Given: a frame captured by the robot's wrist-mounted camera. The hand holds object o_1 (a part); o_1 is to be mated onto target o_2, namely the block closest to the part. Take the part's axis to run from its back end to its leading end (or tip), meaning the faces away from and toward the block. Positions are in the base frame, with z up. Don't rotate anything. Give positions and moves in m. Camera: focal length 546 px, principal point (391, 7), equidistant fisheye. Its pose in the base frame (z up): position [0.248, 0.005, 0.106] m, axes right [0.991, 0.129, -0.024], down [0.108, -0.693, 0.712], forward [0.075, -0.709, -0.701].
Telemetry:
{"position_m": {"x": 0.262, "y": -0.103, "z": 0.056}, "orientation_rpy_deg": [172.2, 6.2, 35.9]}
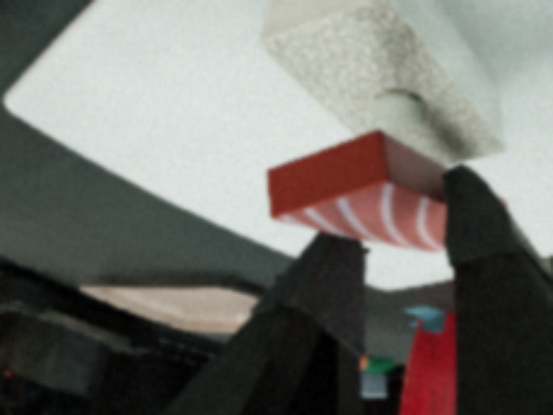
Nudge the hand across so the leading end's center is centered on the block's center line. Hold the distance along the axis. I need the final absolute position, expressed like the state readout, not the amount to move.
{"x": 0.258, "y": -0.103, "z": 0.056}
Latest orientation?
[172.2, 6.2, 35.9]
